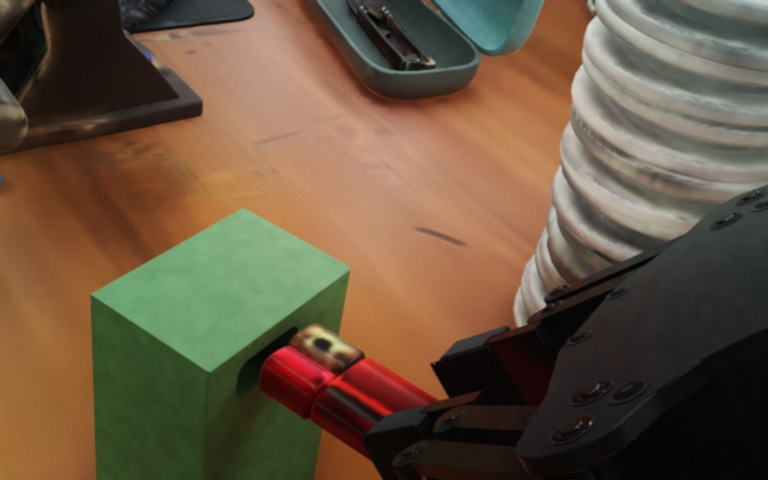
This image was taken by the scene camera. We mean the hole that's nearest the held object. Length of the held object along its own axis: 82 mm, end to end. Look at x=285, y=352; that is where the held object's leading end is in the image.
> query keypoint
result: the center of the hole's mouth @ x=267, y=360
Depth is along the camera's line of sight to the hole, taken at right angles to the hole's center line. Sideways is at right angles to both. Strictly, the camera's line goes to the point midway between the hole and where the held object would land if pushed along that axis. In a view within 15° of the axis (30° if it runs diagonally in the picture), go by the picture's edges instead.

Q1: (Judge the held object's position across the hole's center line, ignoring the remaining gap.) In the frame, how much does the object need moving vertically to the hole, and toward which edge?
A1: 3.8 mm, toward the bottom edge
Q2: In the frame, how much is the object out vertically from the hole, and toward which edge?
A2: 3.8 mm, toward the top edge
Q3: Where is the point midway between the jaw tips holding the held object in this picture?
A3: x=416, y=423
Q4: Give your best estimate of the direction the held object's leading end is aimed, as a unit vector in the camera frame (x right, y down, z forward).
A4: [-0.81, -0.44, 0.39]
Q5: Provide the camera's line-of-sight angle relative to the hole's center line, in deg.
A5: 65.0
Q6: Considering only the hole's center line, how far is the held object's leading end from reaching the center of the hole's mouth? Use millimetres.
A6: 2.2 mm
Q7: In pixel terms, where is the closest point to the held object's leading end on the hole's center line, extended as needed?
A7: x=275, y=365
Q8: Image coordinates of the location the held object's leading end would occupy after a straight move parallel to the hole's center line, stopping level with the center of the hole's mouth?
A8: x=277, y=347
